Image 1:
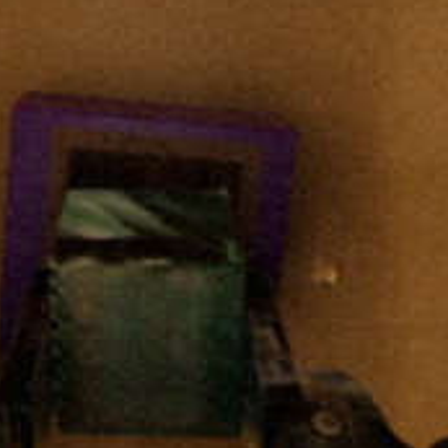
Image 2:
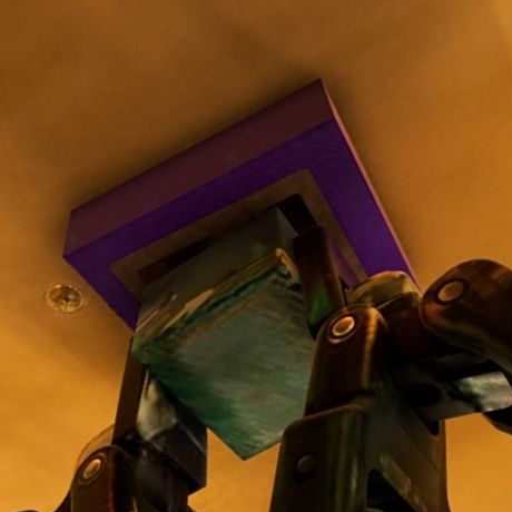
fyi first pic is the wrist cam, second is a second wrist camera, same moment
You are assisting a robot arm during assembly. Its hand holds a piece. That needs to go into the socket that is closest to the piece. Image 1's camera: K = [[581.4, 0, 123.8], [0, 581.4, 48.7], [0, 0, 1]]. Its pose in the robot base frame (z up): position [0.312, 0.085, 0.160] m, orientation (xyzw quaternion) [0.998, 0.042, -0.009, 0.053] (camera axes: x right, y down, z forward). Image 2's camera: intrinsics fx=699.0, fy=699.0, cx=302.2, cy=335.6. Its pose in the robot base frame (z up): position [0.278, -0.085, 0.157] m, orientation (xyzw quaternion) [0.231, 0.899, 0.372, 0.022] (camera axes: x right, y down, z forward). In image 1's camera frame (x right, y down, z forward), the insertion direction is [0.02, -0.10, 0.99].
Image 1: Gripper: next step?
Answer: Tilt the piece's back end 7° toward the camera, pivoting on its leading end. Twist it 6° clockwise, as seen from its back end. Move the piece 0.25 cm toward the camera. Then push it straight in.
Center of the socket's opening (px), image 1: (149, 244)
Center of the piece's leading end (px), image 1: (149, 264)
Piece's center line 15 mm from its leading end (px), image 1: (149, 305)
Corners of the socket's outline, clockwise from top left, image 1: (68, 146), (246, 162), (226, 339), (55, 324)
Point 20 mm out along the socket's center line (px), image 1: (151, 285)
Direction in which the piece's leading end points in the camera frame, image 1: [0.05, -0.23, 0.97]
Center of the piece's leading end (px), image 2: (257, 304)
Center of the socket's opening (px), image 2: (260, 297)
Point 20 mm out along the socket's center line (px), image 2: (268, 352)
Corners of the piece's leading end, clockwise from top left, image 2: (144, 286), (275, 202), (362, 322), (241, 389)
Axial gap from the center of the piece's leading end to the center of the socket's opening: 0.51 cm
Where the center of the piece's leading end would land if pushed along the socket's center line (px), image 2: (255, 291)
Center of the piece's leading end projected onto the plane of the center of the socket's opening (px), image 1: (149, 254)
